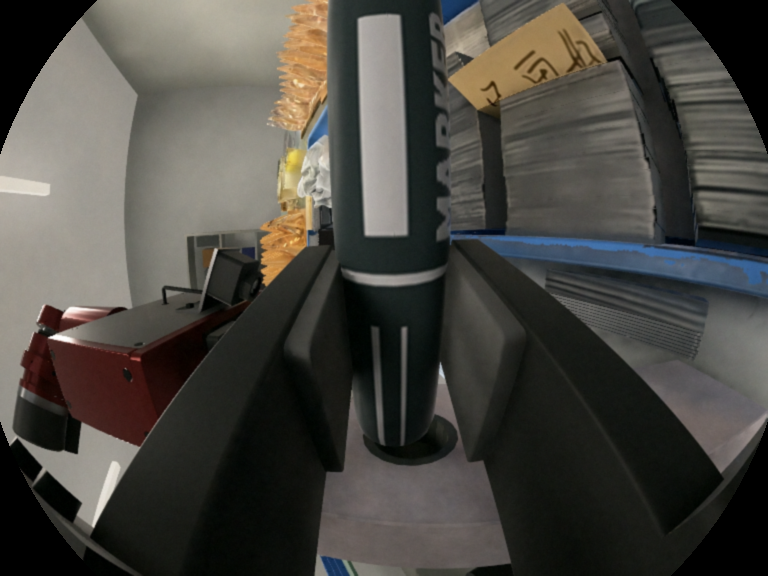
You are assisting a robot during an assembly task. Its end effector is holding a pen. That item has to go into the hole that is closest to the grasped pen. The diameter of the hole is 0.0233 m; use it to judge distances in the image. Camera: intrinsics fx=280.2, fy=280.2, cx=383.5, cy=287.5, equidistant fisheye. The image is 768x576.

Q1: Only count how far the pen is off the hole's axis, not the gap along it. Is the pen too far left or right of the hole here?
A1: left
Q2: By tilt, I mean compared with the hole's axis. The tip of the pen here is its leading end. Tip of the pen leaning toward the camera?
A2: No
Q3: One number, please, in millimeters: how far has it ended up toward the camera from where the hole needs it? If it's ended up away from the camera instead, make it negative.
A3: +2.1 mm
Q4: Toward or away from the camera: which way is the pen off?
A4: Toward the camera
